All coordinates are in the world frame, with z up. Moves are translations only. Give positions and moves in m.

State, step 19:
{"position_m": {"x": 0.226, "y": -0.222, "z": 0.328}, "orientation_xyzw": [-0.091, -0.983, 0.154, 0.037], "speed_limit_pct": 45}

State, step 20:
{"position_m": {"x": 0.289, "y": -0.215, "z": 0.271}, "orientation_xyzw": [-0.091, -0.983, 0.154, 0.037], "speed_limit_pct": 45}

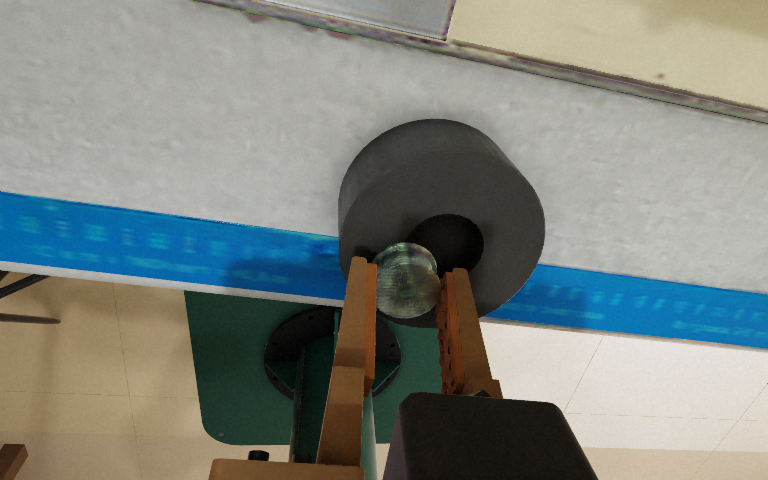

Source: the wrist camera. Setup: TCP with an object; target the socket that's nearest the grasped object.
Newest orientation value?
[-0.091, -0.983, 0.154, 0.037]
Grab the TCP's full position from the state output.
{"x": 0.289, "y": -0.215, "z": 0.271}
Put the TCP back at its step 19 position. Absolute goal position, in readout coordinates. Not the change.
{"x": 0.226, "y": -0.222, "z": 0.328}
